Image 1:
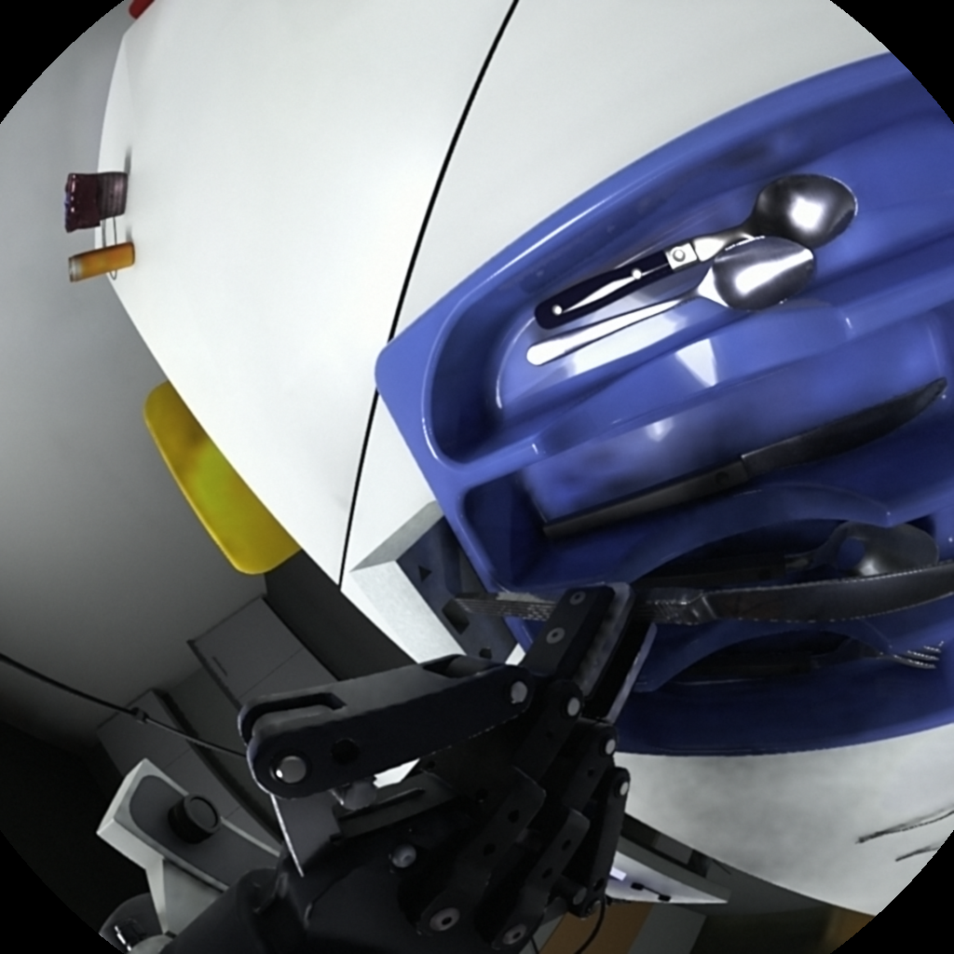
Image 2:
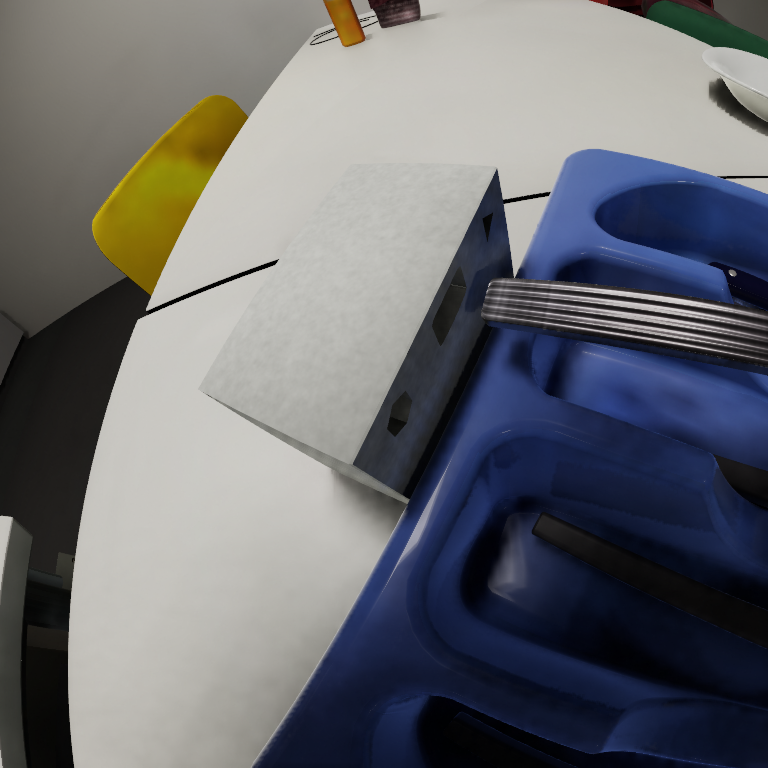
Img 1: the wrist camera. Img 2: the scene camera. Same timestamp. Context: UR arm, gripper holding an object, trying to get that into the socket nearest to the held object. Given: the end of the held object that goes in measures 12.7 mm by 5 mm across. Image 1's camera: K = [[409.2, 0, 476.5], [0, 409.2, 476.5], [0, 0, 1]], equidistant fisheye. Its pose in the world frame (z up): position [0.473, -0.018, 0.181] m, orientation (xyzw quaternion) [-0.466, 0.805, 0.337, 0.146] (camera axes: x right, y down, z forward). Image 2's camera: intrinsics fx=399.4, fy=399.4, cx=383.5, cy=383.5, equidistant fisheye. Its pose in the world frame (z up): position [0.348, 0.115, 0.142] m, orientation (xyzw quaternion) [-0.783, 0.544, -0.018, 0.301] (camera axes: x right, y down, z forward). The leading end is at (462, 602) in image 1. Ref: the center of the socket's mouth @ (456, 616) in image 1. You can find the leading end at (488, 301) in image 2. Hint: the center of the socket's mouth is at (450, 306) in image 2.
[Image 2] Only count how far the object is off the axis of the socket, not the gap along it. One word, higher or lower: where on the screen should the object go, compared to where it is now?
lower
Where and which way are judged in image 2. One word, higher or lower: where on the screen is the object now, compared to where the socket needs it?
higher
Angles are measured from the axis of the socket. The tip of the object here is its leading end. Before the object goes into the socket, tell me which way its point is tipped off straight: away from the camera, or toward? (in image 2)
Away
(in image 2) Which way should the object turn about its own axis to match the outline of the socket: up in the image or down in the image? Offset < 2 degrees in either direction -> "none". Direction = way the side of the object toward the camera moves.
Up
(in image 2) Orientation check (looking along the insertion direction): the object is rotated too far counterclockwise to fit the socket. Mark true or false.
True
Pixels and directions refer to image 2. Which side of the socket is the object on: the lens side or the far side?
the far side
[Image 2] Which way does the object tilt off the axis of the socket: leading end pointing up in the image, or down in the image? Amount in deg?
6 degrees down
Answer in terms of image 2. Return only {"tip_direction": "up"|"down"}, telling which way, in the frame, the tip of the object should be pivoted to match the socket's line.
{"tip_direction": "up"}
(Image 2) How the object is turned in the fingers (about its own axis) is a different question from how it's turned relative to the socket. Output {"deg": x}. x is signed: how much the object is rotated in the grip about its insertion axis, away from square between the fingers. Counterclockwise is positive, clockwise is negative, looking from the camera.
{"deg": 5}
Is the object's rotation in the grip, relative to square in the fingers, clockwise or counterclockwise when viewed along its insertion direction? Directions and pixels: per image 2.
Counterclockwise
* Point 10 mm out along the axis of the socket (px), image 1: (469, 615)
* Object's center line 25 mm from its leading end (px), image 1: (493, 604)
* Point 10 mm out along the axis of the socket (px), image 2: (490, 314)
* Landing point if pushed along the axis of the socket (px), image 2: (462, 295)
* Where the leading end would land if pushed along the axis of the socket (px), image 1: (453, 603)
